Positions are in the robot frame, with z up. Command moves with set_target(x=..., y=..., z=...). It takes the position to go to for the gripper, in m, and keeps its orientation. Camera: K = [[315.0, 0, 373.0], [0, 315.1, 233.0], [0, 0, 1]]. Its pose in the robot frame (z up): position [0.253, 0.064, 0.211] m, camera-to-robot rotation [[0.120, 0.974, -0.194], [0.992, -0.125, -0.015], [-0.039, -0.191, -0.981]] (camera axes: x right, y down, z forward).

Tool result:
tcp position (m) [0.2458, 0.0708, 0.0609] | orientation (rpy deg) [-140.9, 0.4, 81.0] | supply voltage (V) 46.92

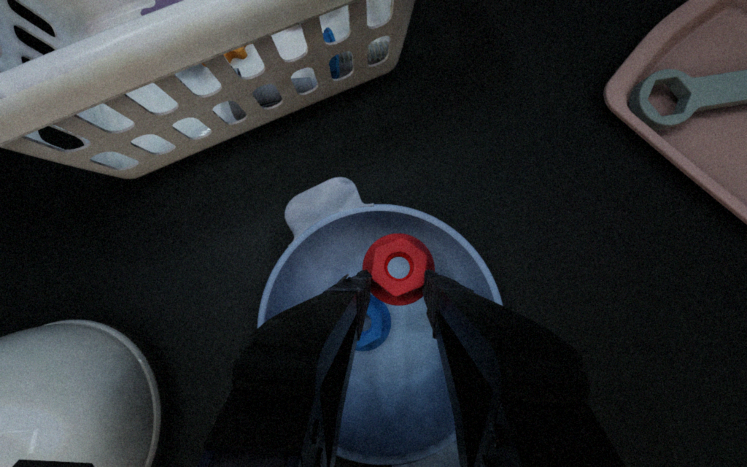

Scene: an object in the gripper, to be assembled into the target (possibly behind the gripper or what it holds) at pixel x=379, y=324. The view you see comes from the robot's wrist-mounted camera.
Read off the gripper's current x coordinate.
0.2458 m
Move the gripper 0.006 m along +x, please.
set_target(x=0.2518, y=0.0708, z=0.0609)
